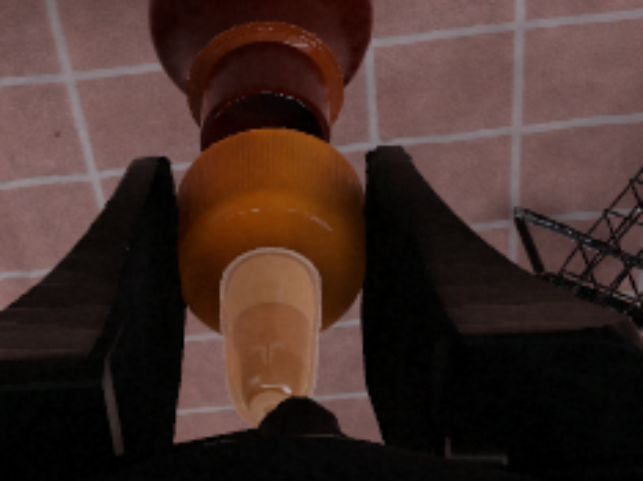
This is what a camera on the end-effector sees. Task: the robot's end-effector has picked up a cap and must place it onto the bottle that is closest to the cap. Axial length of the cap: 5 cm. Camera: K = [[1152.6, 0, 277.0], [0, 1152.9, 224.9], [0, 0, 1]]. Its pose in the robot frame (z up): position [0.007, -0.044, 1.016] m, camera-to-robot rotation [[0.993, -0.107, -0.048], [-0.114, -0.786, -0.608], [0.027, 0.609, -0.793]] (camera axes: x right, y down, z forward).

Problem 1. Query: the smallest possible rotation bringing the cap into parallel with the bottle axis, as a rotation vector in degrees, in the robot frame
[3, 0, 0]
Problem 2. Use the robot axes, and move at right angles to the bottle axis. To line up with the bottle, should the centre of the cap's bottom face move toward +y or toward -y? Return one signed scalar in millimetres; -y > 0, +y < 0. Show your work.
Move to the right ≈ -0.4 mm, along [1.00, -0.09, 0.00]
Move away from the viewer ≈ 2.8 mm, along [-0.09, -1.00, 0.00]
y: -0.4 × -0.09 + 2.8 × -1.0 = -2.8 mm
Answer: 2.8
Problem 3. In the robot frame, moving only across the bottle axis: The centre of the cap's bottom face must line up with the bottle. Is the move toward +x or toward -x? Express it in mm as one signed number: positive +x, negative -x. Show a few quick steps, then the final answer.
Move to the right ≈ -0.4 mm, along [1.00, -0.09, 0.00]
Move away from the viewer ≈ 2.8 mm, along [-0.09, -1.00, 0.00]
x: -0.4 × 1.0 + 2.8 × -0.09 = -0.7 mm
Answer: -0.7
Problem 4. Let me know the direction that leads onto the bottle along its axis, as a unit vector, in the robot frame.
[0.00, 0.00, -1.00]
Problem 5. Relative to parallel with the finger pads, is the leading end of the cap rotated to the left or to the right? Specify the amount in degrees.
0 degrees
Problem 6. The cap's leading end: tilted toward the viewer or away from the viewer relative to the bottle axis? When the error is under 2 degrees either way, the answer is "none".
Away
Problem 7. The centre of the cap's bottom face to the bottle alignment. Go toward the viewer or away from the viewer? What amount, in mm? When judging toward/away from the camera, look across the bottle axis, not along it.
Away, 2.8 mm
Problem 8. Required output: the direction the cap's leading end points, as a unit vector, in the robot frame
[-0.01, -0.05, -1.00]
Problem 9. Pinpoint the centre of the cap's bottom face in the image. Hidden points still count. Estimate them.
(270, 208)
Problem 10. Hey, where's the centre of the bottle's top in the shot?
(265, 143)
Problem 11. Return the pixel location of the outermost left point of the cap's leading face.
(175, 212)
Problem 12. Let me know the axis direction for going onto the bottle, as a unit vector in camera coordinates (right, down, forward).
[-0.03, -0.61, 0.79]
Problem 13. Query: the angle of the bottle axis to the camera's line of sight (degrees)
33 degrees
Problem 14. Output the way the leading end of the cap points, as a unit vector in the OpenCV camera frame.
[-0.03, -0.57, 0.82]
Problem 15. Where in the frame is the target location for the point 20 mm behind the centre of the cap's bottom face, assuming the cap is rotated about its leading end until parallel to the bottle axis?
(273, 285)
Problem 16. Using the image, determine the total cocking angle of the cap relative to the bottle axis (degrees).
3 degrees
